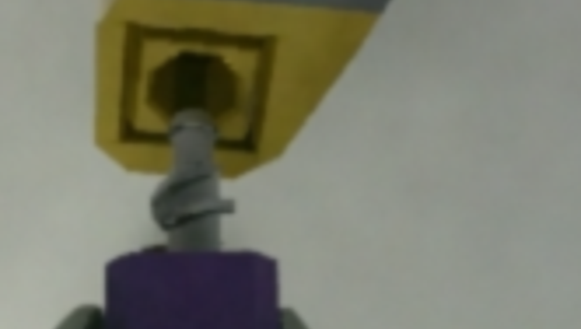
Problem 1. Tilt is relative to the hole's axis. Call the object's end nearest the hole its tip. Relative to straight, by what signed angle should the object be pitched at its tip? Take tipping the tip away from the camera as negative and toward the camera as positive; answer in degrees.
-24°
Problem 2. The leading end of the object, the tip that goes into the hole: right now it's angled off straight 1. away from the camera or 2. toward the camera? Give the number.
2
